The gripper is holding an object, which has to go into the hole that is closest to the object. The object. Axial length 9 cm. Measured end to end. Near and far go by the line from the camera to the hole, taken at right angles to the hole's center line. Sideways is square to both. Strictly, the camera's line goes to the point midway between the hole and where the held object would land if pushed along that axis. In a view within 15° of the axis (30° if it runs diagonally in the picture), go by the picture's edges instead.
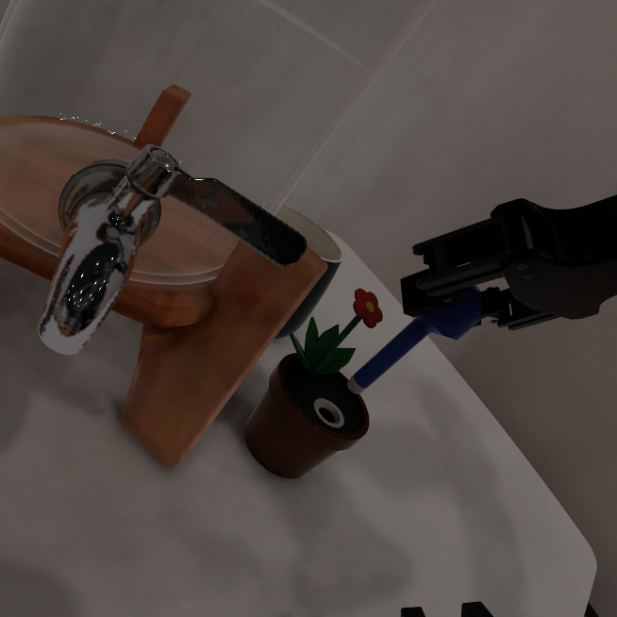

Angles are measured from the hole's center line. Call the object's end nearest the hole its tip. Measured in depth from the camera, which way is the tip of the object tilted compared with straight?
Away from the camera
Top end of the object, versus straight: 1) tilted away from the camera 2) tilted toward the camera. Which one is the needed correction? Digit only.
1
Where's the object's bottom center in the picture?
[352, 387]
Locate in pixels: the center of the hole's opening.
[329, 412]
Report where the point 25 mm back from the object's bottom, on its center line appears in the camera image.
[382, 361]
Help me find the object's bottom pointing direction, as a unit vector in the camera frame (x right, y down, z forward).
[-0.59, 0.58, 0.56]
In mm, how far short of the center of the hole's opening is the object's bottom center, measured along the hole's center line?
23.0 mm
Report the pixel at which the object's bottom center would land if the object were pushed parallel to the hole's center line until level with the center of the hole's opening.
[328, 412]
